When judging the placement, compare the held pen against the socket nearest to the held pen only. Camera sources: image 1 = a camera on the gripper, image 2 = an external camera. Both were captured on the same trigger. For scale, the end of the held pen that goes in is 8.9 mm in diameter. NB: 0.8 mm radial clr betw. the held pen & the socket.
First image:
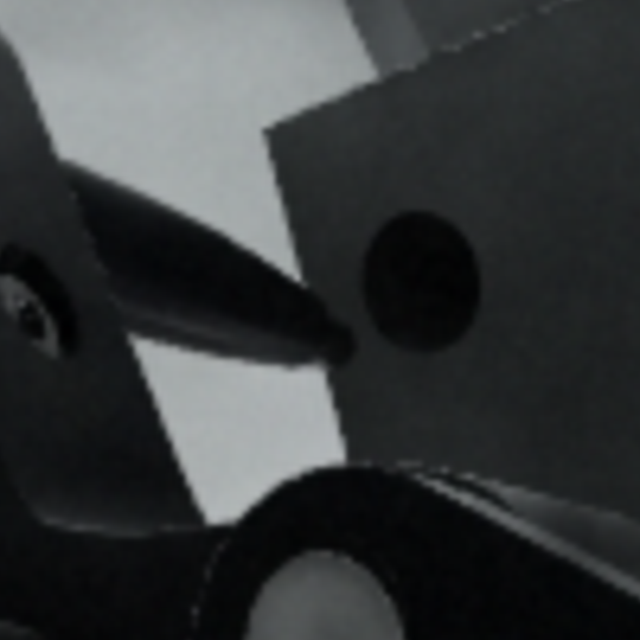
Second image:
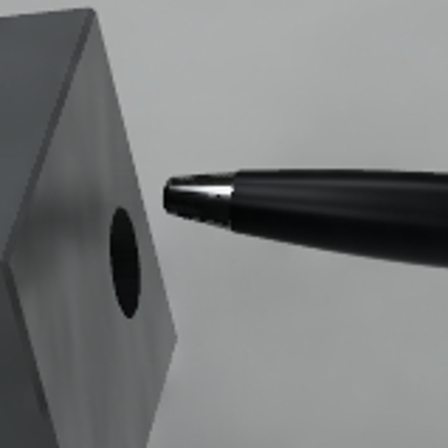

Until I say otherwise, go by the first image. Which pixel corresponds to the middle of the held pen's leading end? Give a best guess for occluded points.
x=339, y=345

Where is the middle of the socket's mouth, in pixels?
x=419, y=281

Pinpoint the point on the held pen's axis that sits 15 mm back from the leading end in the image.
x=234, y=303

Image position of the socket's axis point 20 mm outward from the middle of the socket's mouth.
x=273, y=272

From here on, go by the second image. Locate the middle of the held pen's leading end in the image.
x=165, y=194

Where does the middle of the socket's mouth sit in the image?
x=125, y=262

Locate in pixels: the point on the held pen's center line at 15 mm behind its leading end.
x=323, y=209

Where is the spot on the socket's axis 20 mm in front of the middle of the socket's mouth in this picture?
x=336, y=243

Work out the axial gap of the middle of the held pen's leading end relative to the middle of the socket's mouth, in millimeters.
3

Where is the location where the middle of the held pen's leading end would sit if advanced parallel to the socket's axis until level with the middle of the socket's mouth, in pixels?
x=129, y=198

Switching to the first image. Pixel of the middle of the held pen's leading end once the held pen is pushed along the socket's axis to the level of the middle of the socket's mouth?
x=363, y=346

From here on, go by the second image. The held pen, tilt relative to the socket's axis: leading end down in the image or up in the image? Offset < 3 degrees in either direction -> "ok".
Up

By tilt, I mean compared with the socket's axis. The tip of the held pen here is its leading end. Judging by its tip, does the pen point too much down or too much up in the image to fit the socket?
up

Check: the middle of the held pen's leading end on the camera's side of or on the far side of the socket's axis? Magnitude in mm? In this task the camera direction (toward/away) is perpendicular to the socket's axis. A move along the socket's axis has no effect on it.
4 mm to the far side

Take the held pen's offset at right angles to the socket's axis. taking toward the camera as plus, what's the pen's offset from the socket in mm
-4 mm
